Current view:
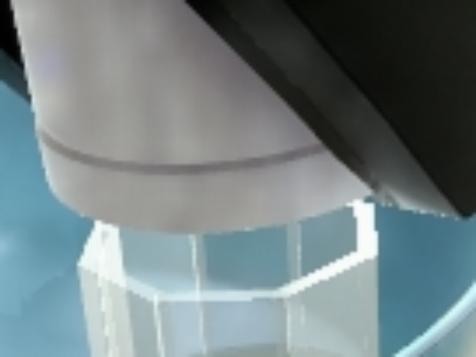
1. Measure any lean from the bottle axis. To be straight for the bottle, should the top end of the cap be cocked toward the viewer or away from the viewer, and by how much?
Away from the viewer, 3°
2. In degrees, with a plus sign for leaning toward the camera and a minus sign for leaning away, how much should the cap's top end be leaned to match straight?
-3°
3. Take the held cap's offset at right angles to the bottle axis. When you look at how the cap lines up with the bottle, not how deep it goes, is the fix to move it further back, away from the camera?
No
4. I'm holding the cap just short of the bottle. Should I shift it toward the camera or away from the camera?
I should shift it toward the camera.
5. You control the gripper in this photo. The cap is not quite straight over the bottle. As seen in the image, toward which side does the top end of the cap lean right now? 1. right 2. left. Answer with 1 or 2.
2
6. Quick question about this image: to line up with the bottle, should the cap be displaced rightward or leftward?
It should be displaced leftward.
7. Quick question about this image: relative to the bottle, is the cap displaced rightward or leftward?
It's displaced rightward.
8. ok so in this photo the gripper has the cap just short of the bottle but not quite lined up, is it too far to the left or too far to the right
too far to the right
